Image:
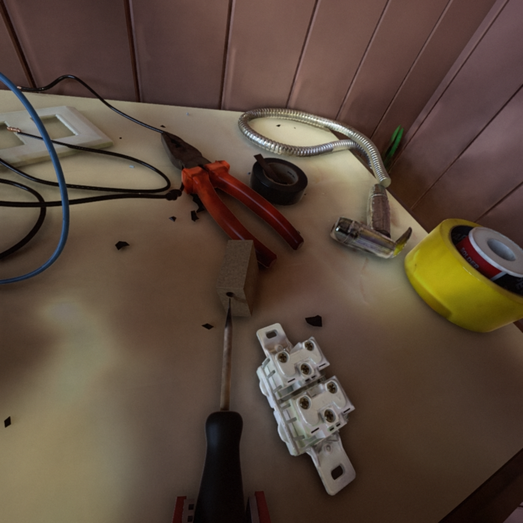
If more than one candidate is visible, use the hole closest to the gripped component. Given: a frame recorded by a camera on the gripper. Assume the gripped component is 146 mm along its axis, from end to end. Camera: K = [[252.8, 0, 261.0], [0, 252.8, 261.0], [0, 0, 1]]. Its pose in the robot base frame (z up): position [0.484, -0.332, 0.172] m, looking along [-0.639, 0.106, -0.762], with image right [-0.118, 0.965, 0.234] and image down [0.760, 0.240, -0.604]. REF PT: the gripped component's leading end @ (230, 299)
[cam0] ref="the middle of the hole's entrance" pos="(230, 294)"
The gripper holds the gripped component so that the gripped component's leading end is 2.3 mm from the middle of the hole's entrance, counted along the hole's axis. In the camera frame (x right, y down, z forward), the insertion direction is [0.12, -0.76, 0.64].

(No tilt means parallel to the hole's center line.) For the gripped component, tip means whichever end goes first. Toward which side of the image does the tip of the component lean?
Left
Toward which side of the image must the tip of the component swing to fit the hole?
Right
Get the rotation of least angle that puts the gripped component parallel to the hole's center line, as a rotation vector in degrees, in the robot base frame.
[0, 0, -9]
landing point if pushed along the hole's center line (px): (230, 296)
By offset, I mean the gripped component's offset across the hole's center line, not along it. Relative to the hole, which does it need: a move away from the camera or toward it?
toward
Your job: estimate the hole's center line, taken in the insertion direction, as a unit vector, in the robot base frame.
[-1.00, 0.00, 0.00]
